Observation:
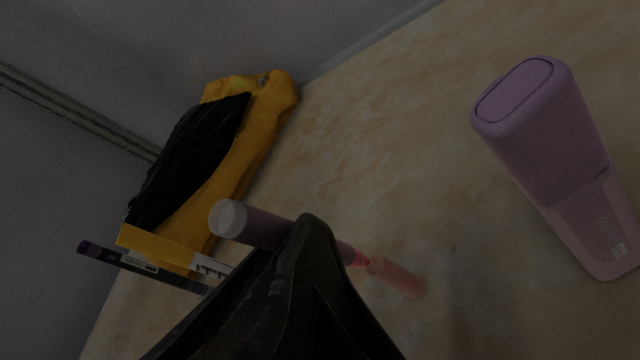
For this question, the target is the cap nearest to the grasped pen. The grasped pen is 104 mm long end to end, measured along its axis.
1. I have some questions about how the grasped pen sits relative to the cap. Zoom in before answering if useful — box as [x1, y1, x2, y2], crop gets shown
[320, 220, 420, 320]
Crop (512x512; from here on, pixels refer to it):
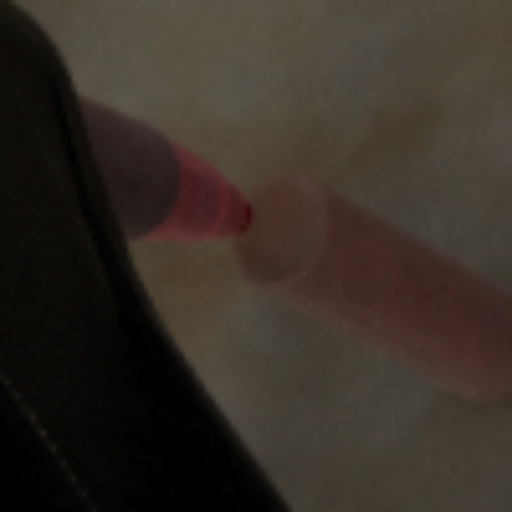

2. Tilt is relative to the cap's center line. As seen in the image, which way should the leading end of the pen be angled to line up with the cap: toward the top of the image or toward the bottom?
bottom

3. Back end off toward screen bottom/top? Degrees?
Toward screen bottom, 4.5°

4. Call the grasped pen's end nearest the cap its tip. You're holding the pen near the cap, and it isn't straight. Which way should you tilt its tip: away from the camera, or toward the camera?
toward

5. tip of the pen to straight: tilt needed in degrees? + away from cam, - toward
-18.3°

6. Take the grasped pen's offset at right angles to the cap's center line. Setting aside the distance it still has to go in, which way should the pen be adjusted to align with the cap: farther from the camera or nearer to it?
Nearer

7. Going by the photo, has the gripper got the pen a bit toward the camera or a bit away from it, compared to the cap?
A bit away from the camera, 2 mm.

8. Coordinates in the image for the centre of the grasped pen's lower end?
[241, 217]

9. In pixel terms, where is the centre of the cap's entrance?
[279, 229]

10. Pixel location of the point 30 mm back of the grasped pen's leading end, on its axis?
[106, 174]

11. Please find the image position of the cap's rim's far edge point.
[243, 210]

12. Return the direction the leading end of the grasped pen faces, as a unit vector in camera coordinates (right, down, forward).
[0.51, 0.32, 0.80]

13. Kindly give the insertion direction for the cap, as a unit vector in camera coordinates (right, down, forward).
[0.68, 0.46, 0.56]

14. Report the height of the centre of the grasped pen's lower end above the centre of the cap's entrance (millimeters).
4 mm

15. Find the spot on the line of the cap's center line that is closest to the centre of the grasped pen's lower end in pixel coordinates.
[257, 217]
